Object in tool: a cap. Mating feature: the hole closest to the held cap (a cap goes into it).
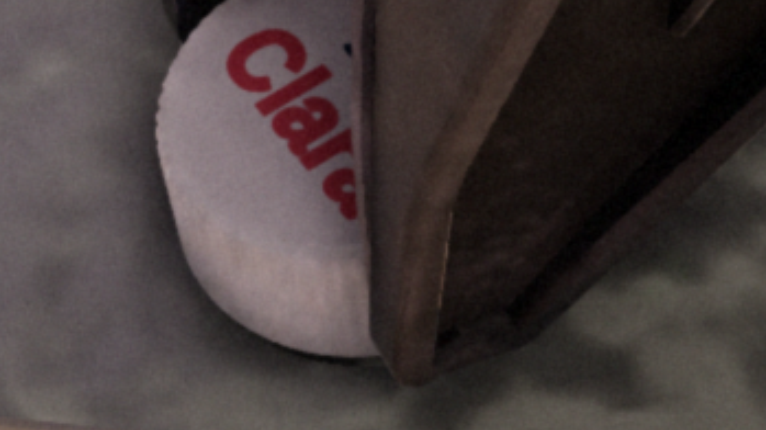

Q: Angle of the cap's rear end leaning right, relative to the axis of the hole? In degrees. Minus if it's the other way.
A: -6
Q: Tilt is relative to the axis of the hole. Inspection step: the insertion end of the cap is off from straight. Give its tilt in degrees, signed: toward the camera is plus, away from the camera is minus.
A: -2°
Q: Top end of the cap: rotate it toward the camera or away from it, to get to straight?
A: Away
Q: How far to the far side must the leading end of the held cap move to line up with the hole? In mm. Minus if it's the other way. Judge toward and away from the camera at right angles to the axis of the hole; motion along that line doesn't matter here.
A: 0
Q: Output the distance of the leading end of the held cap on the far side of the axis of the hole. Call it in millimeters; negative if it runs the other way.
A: 0
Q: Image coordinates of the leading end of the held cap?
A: (365, 193)
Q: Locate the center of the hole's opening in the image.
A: (370, 205)
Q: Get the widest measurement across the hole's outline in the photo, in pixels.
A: 388
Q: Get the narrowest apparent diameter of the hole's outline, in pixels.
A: 309
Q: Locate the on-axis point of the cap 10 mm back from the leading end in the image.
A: (350, 121)
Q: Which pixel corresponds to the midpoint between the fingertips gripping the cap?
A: (461, 138)
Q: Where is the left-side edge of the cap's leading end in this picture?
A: (177, 209)
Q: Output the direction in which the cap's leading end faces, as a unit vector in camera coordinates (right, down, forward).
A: [0.19, 0.60, 0.77]
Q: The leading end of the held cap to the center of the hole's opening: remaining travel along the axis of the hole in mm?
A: 2 mm
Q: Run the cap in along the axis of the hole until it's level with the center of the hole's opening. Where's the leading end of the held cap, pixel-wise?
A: (365, 206)
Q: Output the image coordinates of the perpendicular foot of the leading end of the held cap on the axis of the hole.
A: (370, 192)
